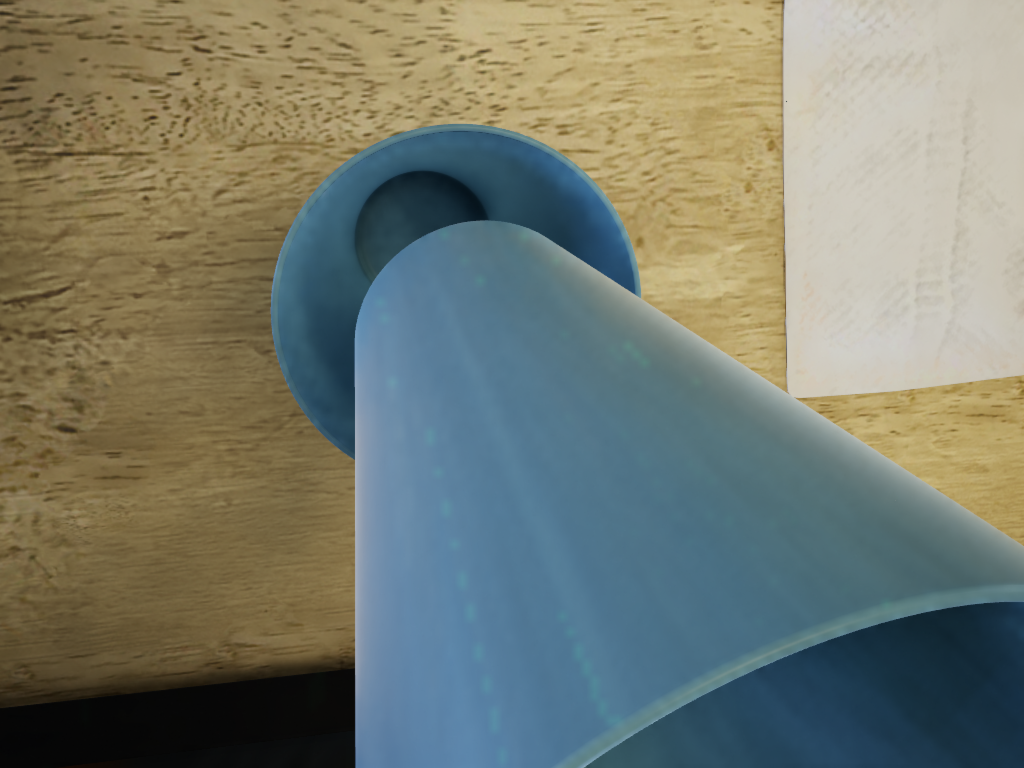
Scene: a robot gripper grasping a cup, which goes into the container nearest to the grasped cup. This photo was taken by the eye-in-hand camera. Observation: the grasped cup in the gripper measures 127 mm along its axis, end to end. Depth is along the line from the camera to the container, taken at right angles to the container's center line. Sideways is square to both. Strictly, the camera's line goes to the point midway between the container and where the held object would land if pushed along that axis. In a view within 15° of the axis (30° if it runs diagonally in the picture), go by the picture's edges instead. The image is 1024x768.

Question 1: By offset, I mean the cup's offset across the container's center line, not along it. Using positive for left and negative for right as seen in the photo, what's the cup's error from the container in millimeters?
-1 mm
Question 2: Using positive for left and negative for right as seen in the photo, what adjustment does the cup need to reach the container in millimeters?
+1 mm
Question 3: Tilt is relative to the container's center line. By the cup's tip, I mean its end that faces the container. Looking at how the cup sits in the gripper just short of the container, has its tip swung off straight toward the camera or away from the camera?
Its tip has swung 16° toward the camera.
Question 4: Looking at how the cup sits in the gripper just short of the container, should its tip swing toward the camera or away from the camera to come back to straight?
Its tip should swing 16° away from the camera.
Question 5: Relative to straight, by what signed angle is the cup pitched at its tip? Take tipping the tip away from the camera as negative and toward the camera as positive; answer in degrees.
+16°
